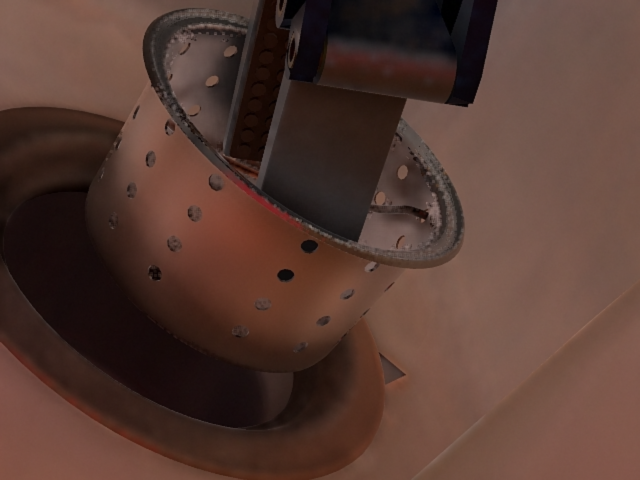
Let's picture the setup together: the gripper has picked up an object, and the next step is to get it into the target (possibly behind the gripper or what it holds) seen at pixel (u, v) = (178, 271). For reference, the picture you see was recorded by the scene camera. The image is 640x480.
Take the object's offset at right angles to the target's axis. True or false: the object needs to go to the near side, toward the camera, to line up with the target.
True
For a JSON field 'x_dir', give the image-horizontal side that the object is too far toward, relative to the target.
right
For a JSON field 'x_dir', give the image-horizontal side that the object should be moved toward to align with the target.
left
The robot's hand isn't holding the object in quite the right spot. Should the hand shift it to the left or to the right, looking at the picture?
It should shift it to the left.
